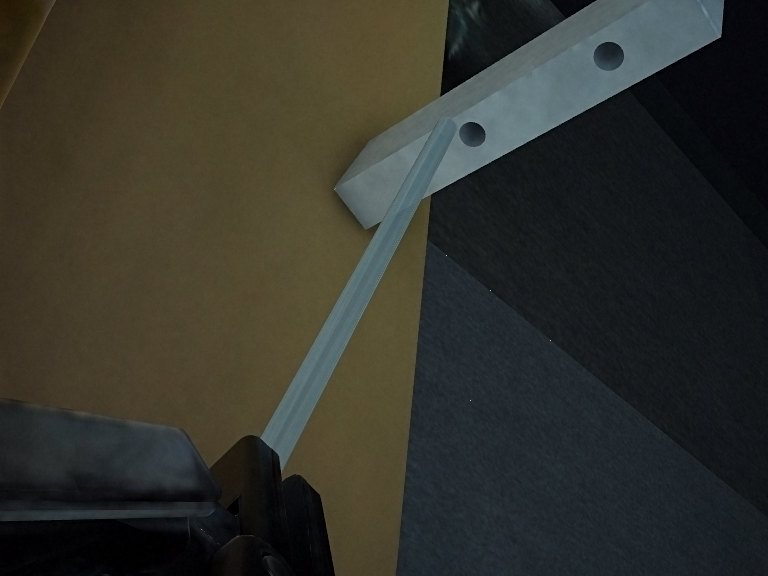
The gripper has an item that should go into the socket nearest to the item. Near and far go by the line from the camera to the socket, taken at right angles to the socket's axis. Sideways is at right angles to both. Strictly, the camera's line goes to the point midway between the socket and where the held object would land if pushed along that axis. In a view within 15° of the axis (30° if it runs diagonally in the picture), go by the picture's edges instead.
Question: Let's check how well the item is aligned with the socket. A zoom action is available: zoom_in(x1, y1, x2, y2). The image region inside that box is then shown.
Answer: zoom_in(390, 60, 510, 180)
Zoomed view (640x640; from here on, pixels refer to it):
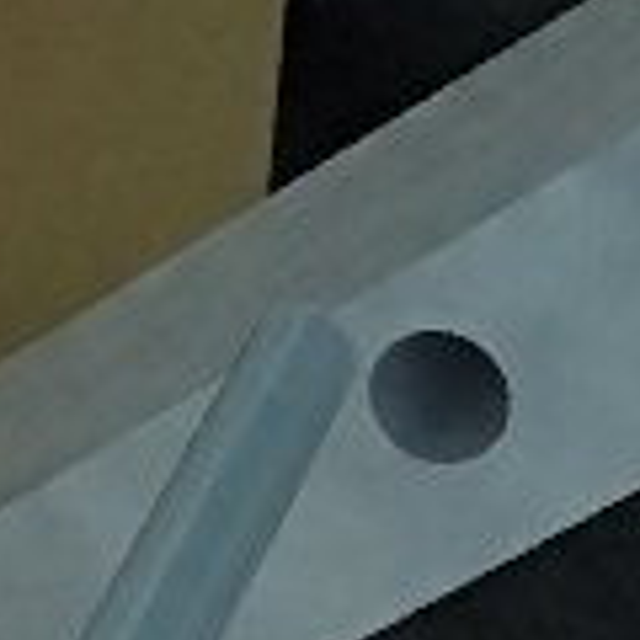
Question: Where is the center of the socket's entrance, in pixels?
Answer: (439, 397)
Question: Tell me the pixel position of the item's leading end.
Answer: (303, 356)
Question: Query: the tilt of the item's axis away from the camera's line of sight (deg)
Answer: 28.7°
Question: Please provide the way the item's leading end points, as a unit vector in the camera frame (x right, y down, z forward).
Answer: [0.29, -0.57, 0.77]
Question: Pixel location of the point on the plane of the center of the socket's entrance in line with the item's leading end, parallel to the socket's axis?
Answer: (335, 305)
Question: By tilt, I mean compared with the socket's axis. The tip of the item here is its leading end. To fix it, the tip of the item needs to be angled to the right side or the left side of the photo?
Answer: It needs to be angled to the right side.
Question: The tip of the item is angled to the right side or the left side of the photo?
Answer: It is angled to the left side.
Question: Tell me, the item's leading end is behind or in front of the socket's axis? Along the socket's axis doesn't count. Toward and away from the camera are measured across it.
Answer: in front
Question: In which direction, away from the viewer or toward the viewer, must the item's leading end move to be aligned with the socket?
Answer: away
